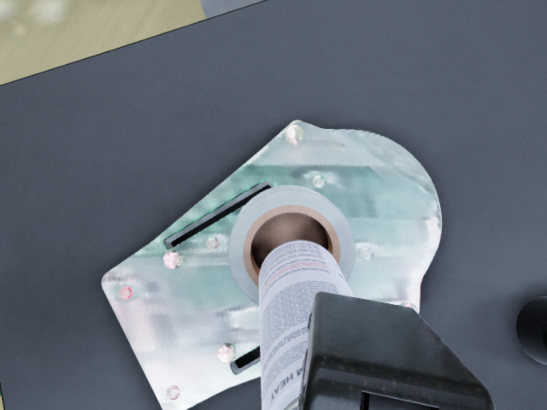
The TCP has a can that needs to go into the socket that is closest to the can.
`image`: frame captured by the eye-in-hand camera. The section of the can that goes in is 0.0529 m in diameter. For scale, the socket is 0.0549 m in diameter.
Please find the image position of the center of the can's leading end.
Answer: x=298, y=276
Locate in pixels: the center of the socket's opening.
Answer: x=291, y=253
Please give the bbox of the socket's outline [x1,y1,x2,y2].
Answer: [250, 212, 332, 292]
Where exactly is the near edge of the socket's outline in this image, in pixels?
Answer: x=281, y=213
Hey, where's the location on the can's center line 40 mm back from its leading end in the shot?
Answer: x=305, y=305
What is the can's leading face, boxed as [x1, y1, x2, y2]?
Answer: [259, 239, 337, 311]
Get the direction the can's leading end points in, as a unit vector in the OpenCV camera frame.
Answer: [-0.04, -0.24, 0.97]
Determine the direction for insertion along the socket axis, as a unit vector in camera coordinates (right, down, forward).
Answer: [-0.02, -0.14, 0.99]
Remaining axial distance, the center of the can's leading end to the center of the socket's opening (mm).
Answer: Can't tell exactly from this far: probably 0 to 10 mm. A closer look would help.
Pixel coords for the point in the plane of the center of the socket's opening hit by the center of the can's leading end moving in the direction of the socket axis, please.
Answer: x=298, y=274
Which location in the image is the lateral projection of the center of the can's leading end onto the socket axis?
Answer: x=292, y=254
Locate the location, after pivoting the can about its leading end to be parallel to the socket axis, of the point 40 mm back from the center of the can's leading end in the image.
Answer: x=304, y=298
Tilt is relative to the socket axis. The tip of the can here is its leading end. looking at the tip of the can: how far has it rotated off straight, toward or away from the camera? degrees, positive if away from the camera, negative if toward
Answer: -6.1°
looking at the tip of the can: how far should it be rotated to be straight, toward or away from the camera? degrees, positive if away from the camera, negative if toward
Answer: +6.1°
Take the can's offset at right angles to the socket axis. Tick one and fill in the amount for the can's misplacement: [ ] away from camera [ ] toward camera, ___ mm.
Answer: Away from camera, 15.7 mm
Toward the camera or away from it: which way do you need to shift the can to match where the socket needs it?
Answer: Toward
